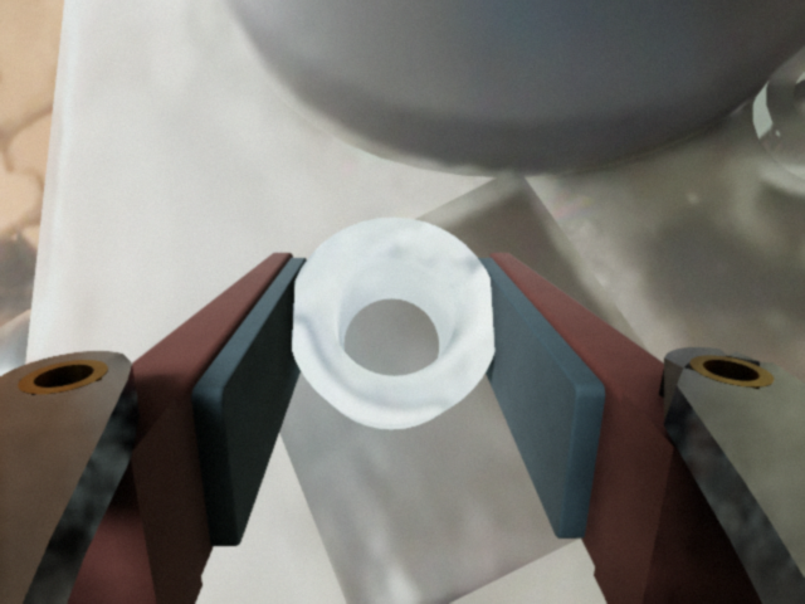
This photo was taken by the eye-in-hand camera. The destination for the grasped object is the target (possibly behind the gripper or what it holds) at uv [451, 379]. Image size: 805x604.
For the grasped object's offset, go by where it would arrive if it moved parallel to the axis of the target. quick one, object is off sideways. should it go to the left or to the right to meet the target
to the right
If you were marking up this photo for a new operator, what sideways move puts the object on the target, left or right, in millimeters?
Right, 13.2 mm
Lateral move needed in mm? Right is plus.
13.2 mm
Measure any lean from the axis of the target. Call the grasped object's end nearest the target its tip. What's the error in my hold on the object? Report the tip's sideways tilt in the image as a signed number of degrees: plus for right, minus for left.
-11°
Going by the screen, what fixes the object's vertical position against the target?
Bring it lower
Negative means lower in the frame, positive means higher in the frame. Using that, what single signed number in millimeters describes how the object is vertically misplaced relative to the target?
+7.3 mm
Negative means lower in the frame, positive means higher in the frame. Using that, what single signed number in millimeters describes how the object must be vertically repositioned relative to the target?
-7.3 mm
